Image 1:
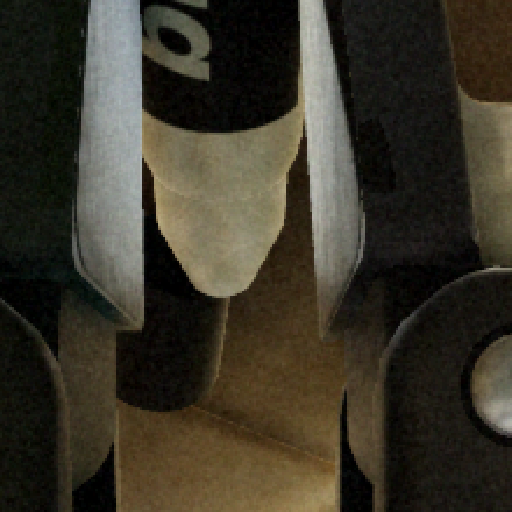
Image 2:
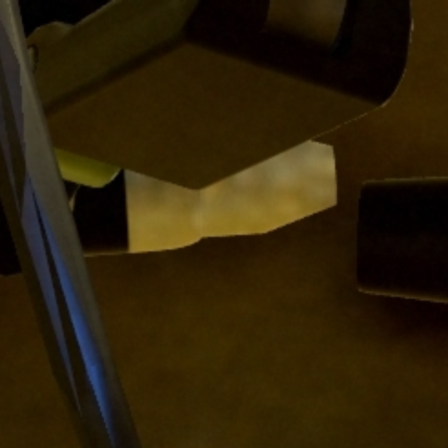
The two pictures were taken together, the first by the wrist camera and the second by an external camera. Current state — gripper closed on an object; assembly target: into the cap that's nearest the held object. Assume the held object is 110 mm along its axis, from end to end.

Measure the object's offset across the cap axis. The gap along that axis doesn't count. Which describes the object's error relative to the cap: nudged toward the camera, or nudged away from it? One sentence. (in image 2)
It's nudged toward the camera.
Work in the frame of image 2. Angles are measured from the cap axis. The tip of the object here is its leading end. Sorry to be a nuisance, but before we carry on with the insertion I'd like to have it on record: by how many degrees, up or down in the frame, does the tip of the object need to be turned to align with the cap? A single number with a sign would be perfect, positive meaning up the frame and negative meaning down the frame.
-6°
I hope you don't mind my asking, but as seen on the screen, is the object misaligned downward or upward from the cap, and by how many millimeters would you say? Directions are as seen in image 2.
Upward, 8 mm
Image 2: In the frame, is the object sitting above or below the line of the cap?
Above
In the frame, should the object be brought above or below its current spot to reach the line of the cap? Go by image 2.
Below
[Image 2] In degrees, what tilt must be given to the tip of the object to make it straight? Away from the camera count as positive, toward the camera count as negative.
-8°
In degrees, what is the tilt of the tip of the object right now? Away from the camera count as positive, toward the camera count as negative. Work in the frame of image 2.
+8°
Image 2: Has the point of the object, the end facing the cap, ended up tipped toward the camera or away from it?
Away from it
